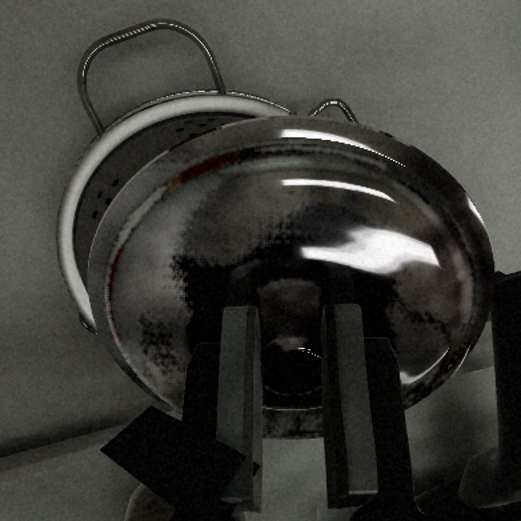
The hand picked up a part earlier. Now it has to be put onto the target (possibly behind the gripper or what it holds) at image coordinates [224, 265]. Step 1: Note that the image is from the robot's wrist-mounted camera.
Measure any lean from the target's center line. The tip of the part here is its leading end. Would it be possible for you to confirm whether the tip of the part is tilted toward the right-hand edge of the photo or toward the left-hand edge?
It is tilted toward the right-hand edge.

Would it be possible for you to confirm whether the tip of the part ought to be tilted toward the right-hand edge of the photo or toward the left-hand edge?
It ought to be tilted toward the left-hand edge.

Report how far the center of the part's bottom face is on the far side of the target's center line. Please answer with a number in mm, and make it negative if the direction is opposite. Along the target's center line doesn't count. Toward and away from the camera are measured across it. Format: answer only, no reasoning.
-3

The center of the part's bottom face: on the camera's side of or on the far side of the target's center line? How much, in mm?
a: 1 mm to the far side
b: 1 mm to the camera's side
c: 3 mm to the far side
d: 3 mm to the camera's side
d

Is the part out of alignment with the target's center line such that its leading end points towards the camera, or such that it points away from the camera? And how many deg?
towards, 4.9°

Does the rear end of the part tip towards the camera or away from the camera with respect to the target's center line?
away

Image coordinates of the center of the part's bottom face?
x=291, y=319

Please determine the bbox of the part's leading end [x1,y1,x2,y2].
[88, 113, 493, 435]

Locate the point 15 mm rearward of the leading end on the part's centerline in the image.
x=292, y=362

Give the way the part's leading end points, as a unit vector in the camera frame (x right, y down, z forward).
[-0.01, -0.65, 0.76]

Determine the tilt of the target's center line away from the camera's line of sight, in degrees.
27.7°

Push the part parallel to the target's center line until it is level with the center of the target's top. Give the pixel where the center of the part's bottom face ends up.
x=272, y=247

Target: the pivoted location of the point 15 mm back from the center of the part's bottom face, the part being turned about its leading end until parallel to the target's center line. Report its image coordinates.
x=301, y=357

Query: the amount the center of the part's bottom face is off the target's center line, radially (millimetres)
17 mm
